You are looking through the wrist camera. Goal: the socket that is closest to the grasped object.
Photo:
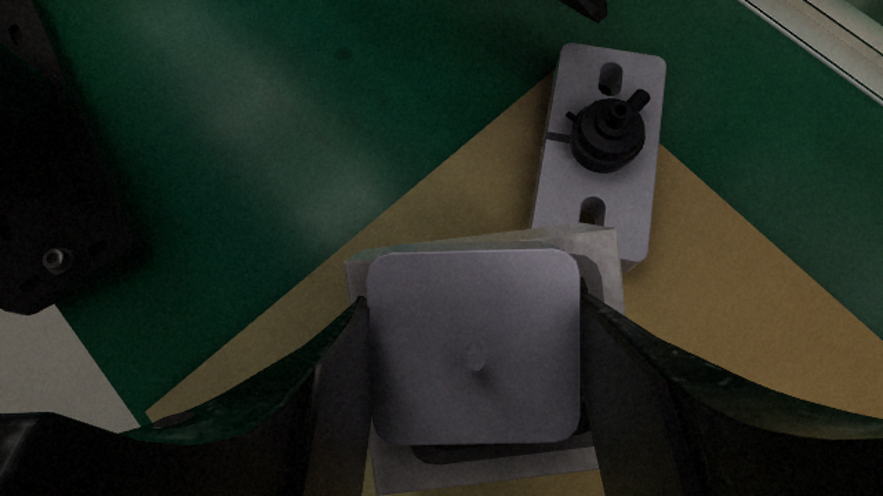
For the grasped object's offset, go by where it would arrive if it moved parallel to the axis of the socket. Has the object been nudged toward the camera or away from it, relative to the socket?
Toward it
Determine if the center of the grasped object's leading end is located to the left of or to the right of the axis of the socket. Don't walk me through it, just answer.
Left
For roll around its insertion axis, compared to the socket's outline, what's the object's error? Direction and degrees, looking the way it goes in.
Clockwise 5°
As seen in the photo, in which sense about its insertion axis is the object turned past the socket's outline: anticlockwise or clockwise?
clockwise
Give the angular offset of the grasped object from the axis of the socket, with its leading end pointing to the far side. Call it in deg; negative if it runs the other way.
0
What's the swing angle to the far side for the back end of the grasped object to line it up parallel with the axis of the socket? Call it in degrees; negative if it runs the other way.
0
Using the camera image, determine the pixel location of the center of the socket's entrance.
(503, 361)
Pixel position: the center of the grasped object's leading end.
(471, 328)
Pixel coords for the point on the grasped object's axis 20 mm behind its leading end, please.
(474, 348)
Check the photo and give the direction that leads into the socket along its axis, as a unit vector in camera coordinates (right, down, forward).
[0.00, -0.09, 1.00]
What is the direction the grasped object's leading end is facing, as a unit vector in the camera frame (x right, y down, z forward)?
[0.02, -0.10, 0.99]
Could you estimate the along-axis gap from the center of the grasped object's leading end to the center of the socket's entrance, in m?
0.0047
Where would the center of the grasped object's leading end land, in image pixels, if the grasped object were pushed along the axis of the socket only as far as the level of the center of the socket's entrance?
(470, 324)
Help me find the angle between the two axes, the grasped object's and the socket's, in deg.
1
